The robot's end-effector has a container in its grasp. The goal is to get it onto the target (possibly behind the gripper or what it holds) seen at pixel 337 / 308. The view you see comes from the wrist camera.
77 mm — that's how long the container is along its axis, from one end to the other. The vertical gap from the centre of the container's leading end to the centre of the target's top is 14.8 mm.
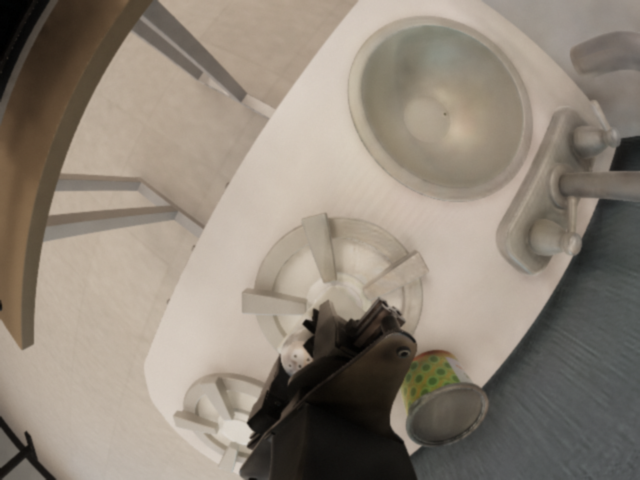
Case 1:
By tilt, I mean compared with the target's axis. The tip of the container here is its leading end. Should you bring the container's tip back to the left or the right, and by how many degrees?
The left, 12°
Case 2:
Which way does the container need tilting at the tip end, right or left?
Left
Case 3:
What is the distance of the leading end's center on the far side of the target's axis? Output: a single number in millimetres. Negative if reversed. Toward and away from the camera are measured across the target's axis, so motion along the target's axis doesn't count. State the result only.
2.3
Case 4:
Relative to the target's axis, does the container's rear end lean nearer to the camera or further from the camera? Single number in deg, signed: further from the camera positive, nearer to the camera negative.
-6
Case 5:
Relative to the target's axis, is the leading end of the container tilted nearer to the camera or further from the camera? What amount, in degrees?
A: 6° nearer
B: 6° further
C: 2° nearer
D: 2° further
B
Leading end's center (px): (336, 319)
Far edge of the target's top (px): (337, 330)
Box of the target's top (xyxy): [313, 285, 362, 330]
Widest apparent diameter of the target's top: 49 px
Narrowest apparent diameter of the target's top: 45 px
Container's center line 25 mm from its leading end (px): (327, 330)
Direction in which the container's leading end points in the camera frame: [0.28, -0.02, 0.96]
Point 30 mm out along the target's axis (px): (337, 325)
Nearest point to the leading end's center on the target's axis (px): (337, 316)
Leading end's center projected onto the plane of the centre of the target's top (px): (337, 311)
